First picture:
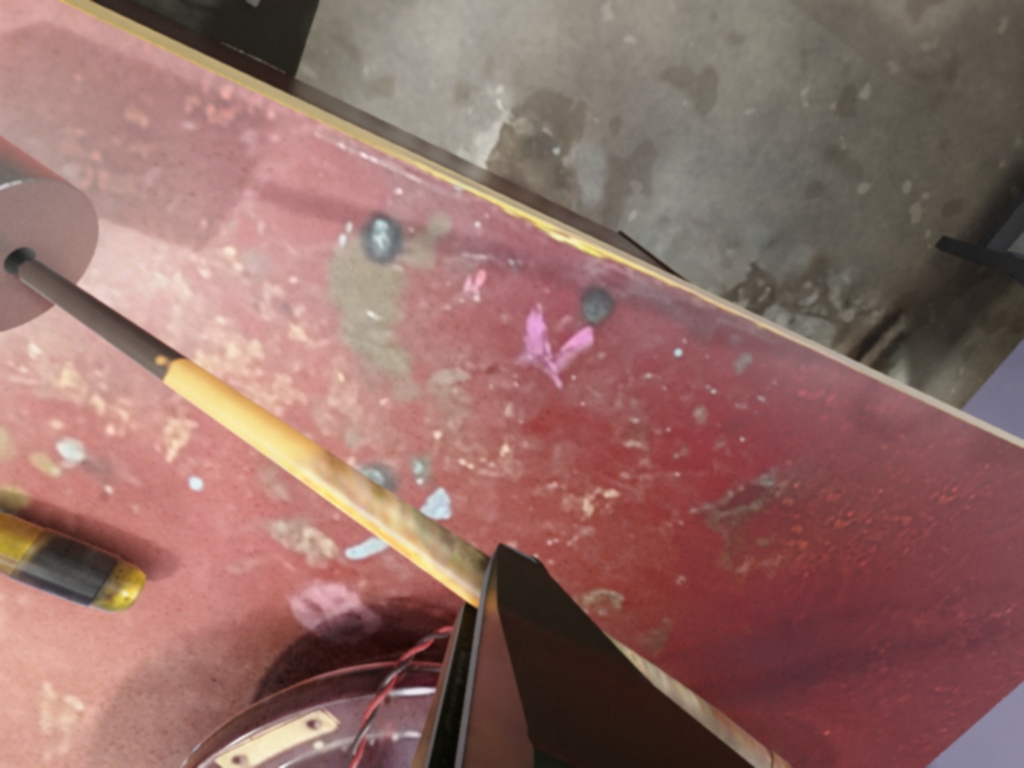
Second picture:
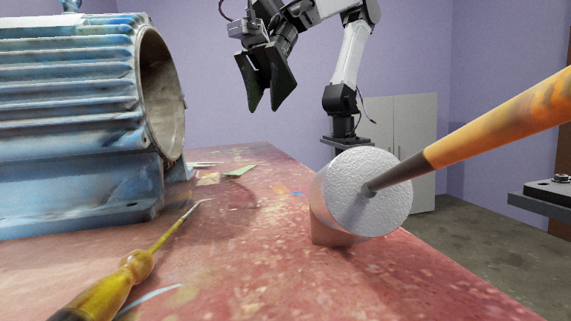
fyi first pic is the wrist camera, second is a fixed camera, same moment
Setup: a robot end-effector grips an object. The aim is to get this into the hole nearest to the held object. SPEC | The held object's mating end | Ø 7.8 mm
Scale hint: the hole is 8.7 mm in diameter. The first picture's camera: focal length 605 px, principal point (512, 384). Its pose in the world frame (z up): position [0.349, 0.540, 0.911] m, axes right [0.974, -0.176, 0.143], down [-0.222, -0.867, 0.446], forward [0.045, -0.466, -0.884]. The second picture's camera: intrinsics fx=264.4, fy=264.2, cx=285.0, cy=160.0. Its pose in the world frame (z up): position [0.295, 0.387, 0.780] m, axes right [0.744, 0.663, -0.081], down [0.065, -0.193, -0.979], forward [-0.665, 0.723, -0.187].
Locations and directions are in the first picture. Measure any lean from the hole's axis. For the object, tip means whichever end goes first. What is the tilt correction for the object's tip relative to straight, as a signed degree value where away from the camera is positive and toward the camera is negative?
-7°
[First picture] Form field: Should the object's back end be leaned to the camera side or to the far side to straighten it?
The back end should be leaned 7° to the far side.
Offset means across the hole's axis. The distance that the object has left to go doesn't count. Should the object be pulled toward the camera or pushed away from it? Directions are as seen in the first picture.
pushed
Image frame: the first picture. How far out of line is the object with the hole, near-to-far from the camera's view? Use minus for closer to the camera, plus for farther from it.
-1.7 mm
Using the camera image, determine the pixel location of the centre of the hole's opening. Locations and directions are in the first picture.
(19, 260)
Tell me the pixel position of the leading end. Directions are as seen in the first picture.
(26, 267)
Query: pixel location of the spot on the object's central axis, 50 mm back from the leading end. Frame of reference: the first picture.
(173, 369)
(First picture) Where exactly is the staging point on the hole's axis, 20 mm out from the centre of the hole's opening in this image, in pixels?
(82, 303)
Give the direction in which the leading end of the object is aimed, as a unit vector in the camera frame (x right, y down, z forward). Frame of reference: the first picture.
[-0.83, -0.54, 0.10]
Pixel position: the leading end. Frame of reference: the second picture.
(372, 186)
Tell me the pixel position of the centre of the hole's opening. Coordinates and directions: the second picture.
(368, 190)
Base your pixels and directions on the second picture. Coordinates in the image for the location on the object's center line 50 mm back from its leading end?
(432, 158)
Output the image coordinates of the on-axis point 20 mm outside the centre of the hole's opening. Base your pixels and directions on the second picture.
(384, 187)
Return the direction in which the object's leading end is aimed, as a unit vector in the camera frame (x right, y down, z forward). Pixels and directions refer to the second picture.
[-0.10, 0.28, 0.95]
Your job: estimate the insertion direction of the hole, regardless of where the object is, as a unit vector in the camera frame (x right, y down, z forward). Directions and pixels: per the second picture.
[-0.05, 0.18, 0.98]
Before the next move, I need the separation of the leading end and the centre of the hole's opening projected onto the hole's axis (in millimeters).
3.8 mm
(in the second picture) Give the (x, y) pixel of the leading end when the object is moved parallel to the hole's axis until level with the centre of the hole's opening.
(369, 186)
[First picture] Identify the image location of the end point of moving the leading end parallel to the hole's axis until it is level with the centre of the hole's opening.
(14, 259)
